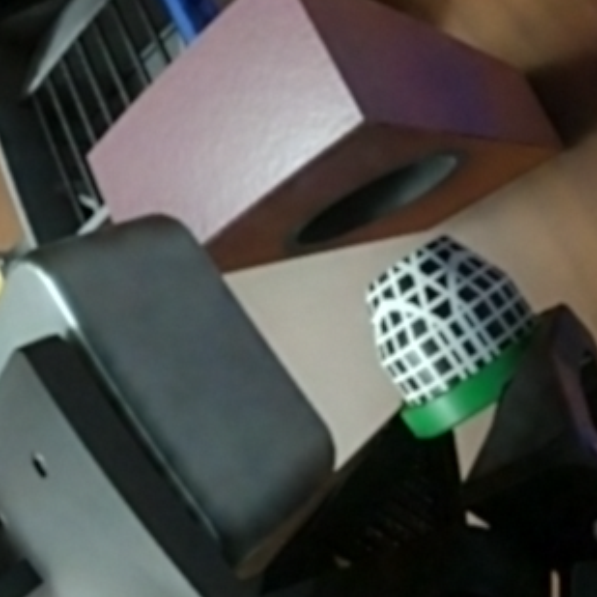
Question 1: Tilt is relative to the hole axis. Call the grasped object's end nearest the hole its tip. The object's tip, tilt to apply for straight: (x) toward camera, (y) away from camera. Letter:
y

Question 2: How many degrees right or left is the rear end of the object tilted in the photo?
8° right.
